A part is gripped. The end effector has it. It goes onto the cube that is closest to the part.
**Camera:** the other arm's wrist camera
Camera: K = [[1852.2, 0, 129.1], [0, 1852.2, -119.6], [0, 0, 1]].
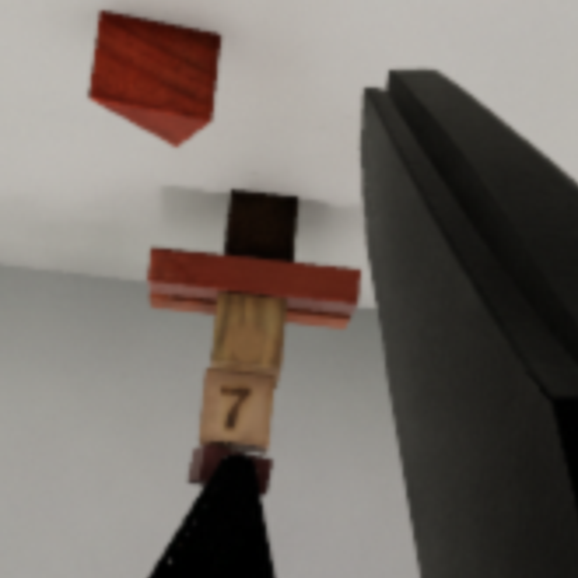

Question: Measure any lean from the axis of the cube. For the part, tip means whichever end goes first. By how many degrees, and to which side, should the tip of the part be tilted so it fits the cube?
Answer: 5° to the left
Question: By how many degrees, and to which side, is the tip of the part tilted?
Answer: 5° to the right
